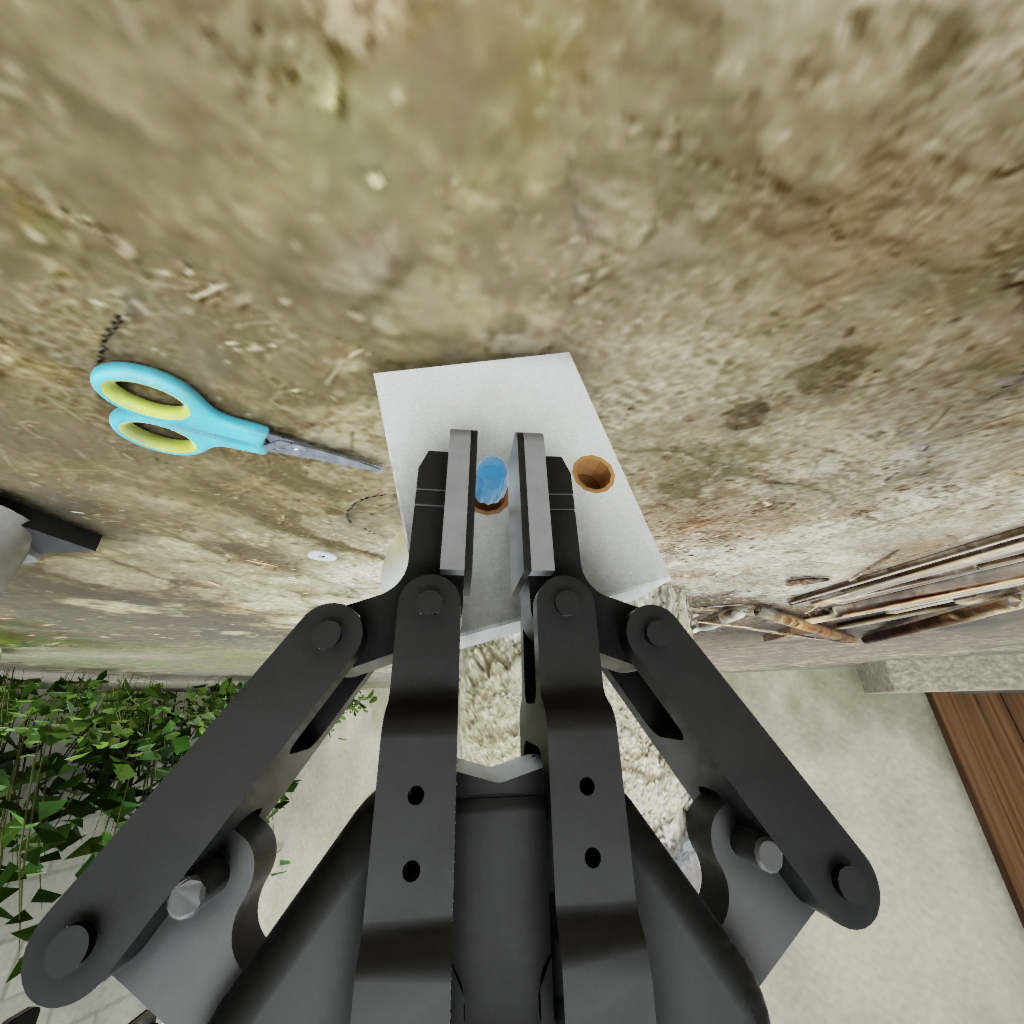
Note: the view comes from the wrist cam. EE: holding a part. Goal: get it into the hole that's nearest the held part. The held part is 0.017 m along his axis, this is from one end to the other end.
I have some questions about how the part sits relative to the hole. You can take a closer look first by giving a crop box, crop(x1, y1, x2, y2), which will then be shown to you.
crop(450, 420, 550, 520)
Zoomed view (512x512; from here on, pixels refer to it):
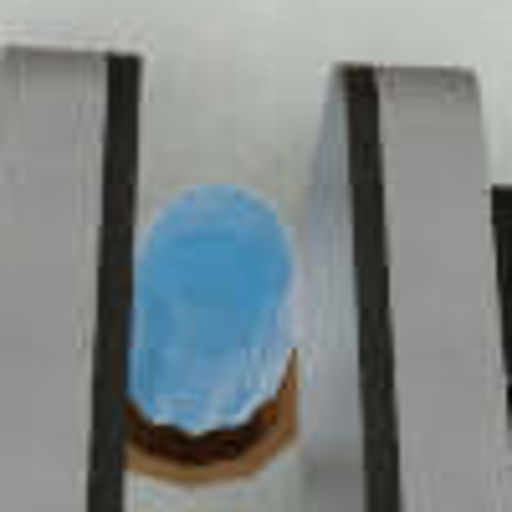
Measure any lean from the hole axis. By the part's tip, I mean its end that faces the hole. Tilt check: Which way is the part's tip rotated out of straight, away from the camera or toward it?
The tip is rotated 10° away from the camera.
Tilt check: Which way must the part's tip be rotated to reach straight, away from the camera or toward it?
The tip must be rotated 10° toward the camera.
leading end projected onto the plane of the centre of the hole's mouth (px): [192, 370]
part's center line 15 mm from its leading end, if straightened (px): [219, 217]
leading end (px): [196, 347]
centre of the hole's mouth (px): [191, 378]
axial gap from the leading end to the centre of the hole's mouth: 3 mm
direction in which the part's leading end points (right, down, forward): [-0.13, 0.26, 0.96]
